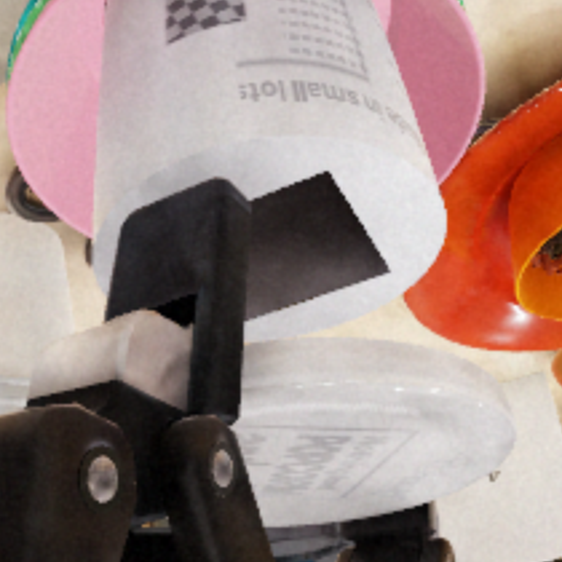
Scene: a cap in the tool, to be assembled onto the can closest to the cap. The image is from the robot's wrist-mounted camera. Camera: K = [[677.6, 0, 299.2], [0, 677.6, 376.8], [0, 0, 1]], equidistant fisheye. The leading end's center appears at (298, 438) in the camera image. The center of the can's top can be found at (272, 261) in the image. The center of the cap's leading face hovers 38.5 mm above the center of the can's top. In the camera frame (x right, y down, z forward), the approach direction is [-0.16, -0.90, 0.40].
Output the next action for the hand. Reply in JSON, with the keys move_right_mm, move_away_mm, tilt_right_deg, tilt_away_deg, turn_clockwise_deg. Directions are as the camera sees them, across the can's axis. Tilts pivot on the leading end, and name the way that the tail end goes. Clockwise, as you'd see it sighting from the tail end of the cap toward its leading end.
{"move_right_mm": 0.6, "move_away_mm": -1.2, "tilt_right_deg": 5, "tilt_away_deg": 2, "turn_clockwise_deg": 0}
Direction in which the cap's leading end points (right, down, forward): [-0.07, -0.90, 0.43]
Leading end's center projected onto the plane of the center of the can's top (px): (270, 265)
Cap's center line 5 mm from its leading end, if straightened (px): (302, 463)
